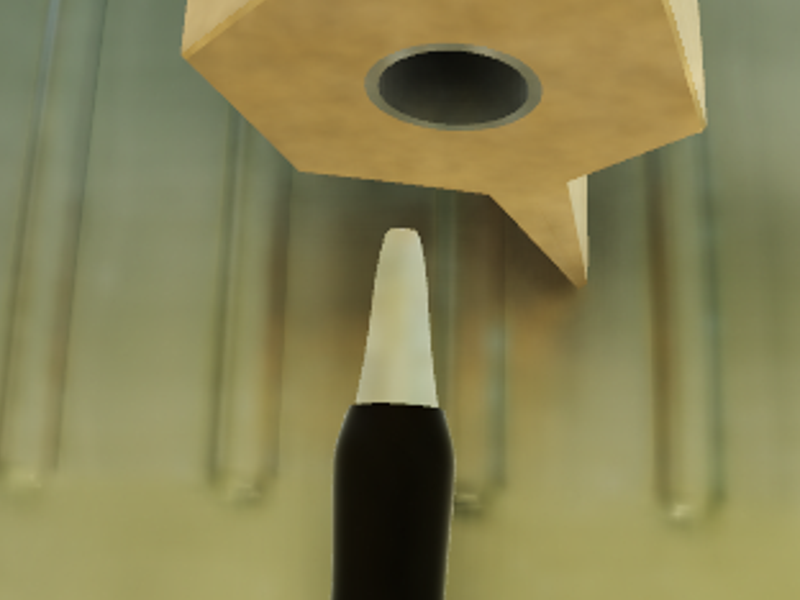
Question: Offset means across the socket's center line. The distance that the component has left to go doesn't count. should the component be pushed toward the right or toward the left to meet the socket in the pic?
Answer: toward the right
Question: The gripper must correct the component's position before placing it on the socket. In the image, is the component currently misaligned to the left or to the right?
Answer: To the left
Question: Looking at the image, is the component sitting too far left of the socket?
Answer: Yes
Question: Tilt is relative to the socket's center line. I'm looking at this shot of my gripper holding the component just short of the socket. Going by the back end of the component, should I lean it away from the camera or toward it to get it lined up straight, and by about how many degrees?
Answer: Toward the camera, 9°
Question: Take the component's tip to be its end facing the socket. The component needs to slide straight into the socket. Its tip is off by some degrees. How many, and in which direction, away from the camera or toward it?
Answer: 9 degrees, toward the camera.
